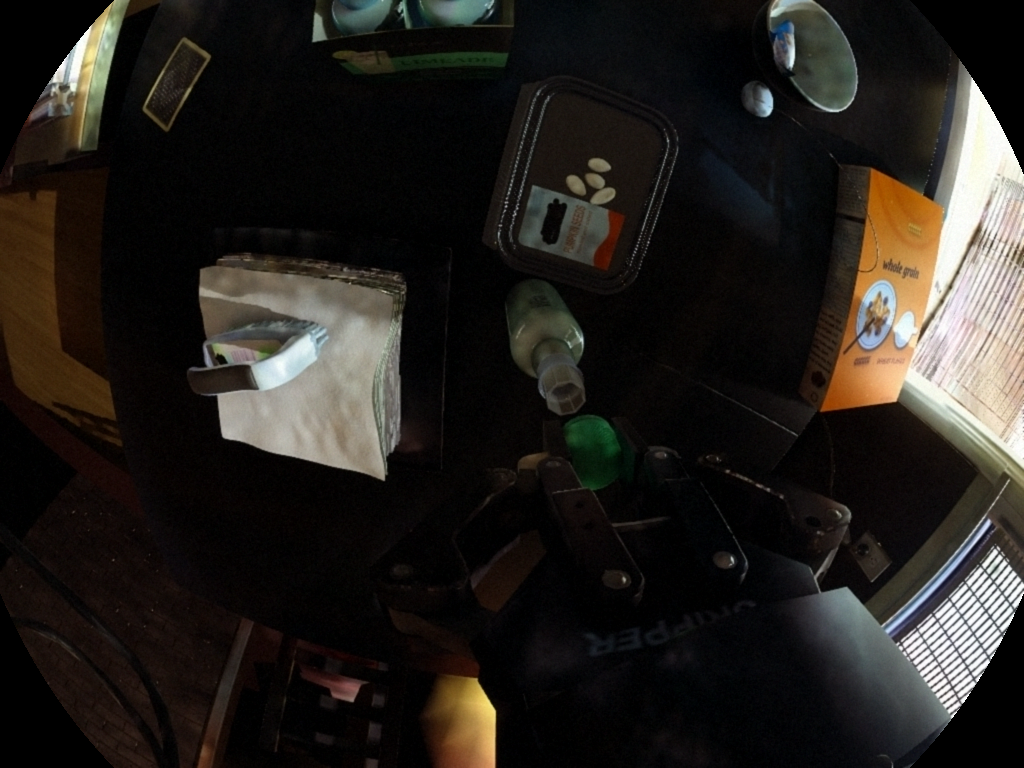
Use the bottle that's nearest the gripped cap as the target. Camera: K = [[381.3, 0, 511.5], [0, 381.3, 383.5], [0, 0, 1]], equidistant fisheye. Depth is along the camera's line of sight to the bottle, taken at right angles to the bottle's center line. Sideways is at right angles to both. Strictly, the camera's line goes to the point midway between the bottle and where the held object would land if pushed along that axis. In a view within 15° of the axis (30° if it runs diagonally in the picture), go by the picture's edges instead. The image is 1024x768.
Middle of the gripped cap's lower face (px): (585, 438)
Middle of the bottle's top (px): (566, 398)
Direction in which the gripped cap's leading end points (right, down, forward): [-0.02, -0.44, 0.90]
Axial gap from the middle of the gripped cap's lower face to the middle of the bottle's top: 27.3 mm
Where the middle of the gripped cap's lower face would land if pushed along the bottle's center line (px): (573, 406)
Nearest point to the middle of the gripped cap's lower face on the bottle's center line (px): (577, 430)
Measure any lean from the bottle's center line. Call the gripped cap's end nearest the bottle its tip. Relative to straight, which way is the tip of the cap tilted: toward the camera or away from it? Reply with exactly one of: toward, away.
away
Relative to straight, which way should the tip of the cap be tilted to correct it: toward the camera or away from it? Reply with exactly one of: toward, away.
toward
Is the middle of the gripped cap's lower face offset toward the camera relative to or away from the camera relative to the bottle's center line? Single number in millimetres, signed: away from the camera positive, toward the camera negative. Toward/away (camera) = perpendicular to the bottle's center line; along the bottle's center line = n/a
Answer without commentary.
5.9
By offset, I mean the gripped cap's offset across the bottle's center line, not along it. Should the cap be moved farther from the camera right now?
No
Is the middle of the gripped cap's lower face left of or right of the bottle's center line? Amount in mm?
Right, 2.0 mm
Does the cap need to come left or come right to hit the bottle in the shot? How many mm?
Left, 2.0 mm
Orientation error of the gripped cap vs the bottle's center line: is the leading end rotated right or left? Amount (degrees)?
Right, 1°
